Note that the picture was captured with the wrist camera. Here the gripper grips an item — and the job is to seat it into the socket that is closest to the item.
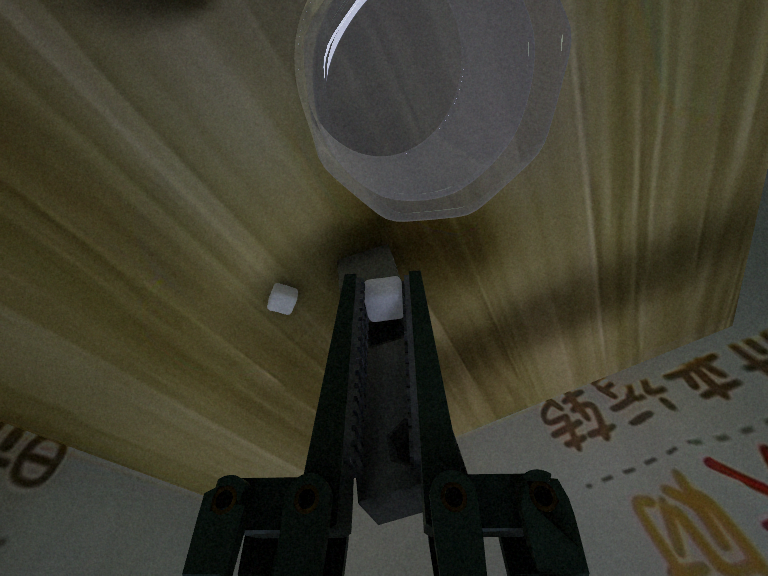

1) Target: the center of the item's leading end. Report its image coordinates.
[386, 311]

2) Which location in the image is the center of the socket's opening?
[383, 329]

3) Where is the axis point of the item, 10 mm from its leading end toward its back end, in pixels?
[384, 296]

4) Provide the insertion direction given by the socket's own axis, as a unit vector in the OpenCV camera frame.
[0.26, 0.74, 0.62]

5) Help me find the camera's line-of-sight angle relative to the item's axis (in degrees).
40.4

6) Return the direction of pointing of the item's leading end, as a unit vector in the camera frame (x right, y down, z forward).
[0.12, 0.69, 0.71]

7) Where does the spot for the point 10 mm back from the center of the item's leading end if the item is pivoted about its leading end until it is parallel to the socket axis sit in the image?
[380, 295]

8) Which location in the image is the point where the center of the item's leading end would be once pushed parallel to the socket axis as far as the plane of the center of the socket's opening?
[393, 330]

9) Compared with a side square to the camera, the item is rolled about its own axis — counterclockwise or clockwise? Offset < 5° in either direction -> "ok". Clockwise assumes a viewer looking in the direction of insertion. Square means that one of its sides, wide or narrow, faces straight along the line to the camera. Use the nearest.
ok

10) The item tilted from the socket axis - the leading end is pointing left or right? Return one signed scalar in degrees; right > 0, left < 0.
-6.5

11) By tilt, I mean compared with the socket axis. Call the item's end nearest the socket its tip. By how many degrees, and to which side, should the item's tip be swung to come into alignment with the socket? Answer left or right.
6.5 degrees, right

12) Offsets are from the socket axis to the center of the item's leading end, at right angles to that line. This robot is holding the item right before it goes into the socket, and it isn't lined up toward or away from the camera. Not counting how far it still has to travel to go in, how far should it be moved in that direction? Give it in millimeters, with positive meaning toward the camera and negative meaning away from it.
-2.9 mm

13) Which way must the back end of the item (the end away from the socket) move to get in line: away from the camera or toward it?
Away from the camera

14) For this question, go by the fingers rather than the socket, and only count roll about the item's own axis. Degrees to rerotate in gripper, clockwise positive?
+5.6°

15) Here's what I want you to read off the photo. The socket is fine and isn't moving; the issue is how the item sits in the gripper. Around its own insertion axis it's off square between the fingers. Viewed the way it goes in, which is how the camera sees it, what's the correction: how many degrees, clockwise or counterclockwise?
5.6 degrees clockwise

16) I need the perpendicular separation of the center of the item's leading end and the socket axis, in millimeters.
5.0
